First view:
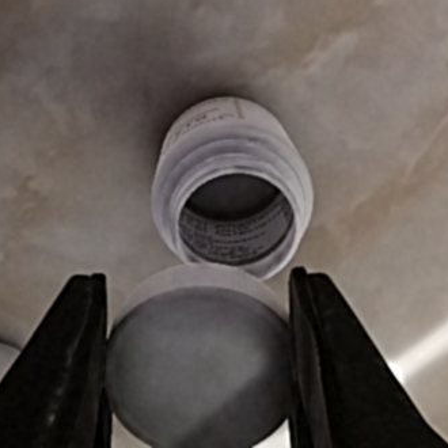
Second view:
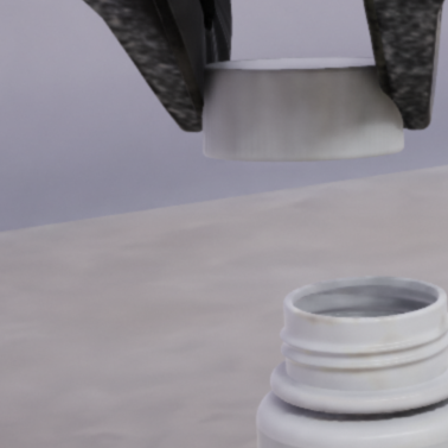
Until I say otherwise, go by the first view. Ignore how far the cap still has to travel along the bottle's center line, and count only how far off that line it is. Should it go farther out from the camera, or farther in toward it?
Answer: Farther in toward the camera, 11 mm.

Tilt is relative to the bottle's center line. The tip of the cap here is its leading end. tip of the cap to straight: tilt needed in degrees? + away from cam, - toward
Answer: -7°

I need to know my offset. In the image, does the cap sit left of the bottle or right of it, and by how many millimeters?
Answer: Left of it, 7 mm

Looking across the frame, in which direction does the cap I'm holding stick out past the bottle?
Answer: To the left.

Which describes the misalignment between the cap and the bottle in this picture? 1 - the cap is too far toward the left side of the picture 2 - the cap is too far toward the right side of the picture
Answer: 1
